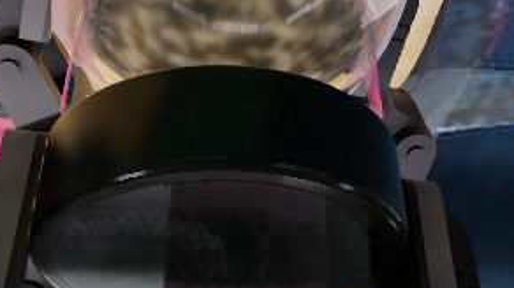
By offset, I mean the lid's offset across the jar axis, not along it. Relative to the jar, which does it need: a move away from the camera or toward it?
toward
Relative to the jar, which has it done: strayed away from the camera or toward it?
away
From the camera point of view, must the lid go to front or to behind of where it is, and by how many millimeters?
To front, 3 mm
